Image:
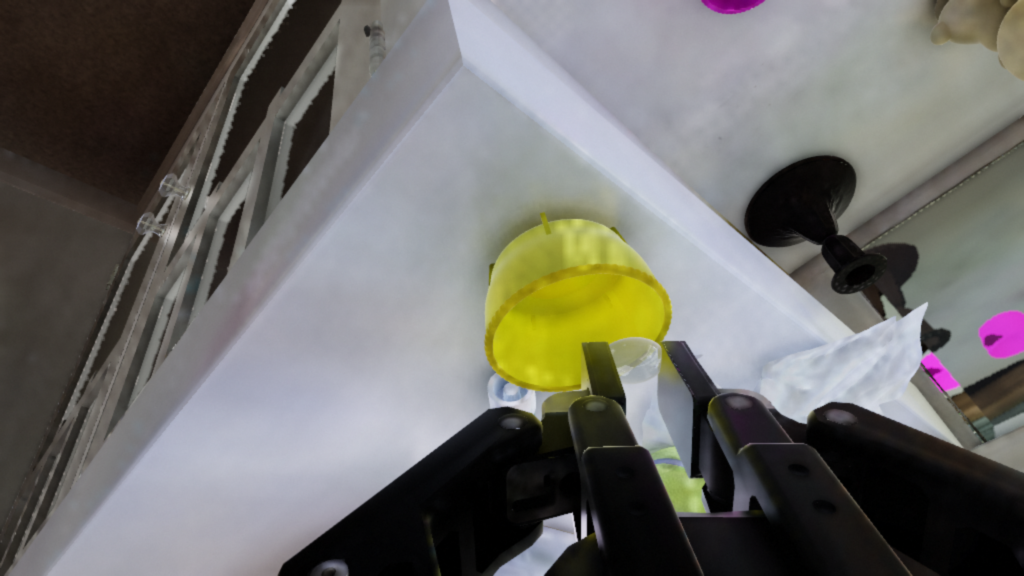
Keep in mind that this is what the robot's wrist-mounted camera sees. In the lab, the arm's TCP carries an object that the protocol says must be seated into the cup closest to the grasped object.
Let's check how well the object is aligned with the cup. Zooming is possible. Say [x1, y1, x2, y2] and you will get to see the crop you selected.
[450, 86, 940, 576]
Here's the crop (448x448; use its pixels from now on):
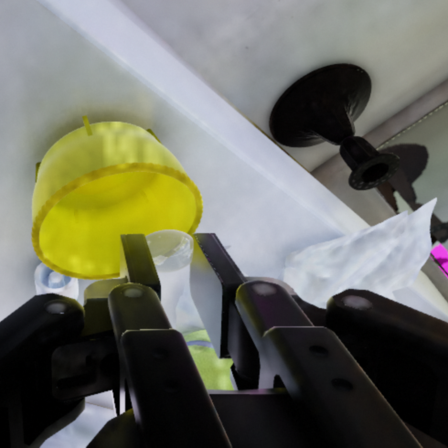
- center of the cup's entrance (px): (118, 229)
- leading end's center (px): (165, 244)
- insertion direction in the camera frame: [-0.16, -0.71, 0.69]
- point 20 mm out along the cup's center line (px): (134, 279)
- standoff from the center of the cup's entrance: 11.0 mm
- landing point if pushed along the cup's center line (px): (155, 218)
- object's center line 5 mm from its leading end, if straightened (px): (169, 256)

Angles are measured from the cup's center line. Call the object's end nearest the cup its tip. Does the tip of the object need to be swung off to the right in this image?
No.

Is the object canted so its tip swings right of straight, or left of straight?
Right

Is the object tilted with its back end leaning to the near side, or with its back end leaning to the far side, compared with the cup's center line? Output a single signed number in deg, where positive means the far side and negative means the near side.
0
